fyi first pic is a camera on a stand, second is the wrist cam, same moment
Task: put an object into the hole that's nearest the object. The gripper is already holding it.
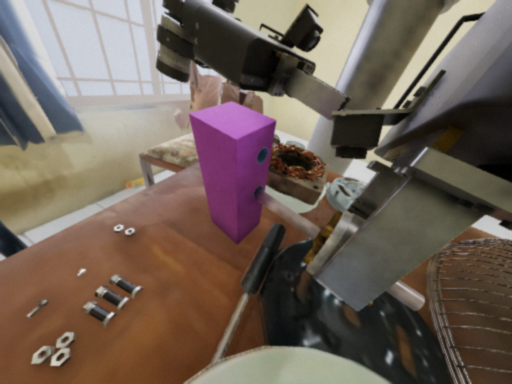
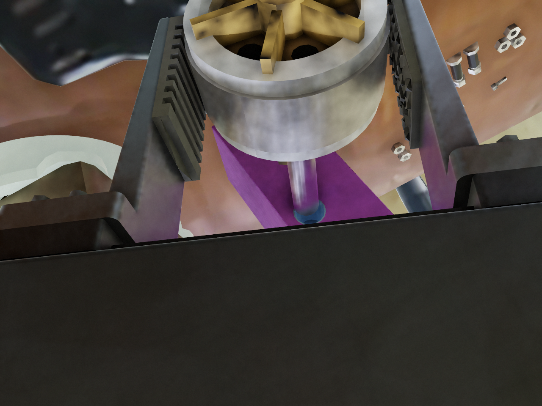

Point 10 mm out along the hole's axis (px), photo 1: (267, 197)
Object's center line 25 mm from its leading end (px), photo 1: (281, 210)

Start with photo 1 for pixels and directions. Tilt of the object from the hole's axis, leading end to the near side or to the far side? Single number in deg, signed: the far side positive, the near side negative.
0.0
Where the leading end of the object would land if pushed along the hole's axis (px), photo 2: (306, 205)
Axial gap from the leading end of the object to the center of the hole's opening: 0.4 mm
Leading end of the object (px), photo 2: (306, 204)
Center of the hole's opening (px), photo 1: (258, 191)
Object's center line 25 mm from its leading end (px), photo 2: (301, 168)

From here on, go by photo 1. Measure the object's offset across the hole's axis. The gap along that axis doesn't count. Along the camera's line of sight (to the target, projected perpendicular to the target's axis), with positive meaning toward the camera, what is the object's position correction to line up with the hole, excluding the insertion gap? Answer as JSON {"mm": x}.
{"mm": 2.0}

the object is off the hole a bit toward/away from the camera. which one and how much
away, 2.0 mm
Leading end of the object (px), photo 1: (257, 194)
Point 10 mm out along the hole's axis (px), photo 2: (308, 197)
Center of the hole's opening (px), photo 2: (309, 211)
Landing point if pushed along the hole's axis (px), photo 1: (257, 193)
